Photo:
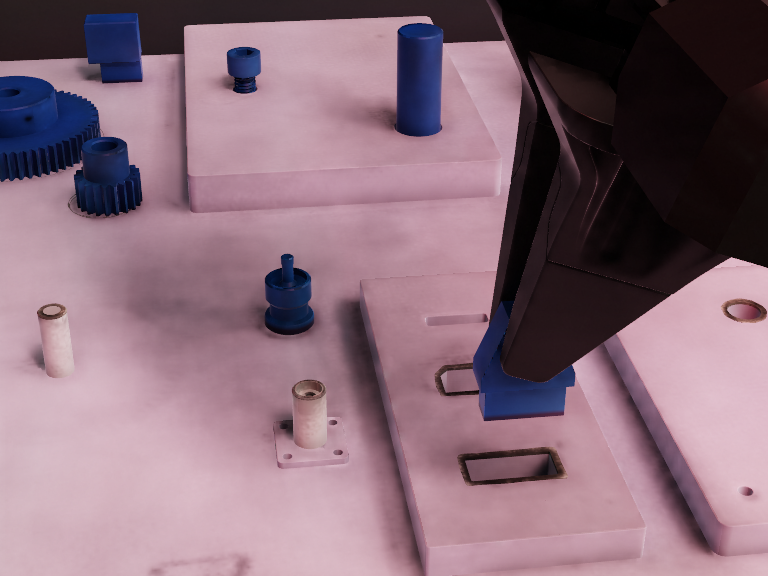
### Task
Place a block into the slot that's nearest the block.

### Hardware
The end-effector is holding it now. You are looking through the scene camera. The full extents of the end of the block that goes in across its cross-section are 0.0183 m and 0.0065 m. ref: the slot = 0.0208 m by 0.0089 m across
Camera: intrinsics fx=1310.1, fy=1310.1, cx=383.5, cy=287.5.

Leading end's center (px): (521, 410)
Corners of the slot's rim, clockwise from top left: (463, 458), (549, 451), (559, 474), (471, 481)
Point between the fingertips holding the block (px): (520, 362)
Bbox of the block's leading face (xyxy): [478, 398, 564, 421]
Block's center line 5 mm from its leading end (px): (522, 391)
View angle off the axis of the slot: 52 degrees
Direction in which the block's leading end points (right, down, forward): [0.00, 0.86, 0.50]
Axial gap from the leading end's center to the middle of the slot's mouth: 17.4 mm
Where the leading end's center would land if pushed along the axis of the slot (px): (516, 470)
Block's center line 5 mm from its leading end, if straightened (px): (522, 391)
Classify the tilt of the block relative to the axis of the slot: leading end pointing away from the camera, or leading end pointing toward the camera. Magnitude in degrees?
0 degrees
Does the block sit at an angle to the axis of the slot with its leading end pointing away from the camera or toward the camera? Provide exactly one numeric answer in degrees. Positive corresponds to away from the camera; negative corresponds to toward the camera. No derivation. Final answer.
0
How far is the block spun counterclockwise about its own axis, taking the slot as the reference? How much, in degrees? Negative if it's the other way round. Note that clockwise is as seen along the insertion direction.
-1
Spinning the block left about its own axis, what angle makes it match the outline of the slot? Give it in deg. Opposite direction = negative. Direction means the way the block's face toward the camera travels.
-1
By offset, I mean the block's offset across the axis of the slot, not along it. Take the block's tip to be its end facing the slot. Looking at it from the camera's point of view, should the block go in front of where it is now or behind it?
behind
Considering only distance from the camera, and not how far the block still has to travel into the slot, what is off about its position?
It is too close to the camera
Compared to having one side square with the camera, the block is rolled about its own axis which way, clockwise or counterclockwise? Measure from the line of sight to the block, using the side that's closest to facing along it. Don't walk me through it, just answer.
Counterclockwise
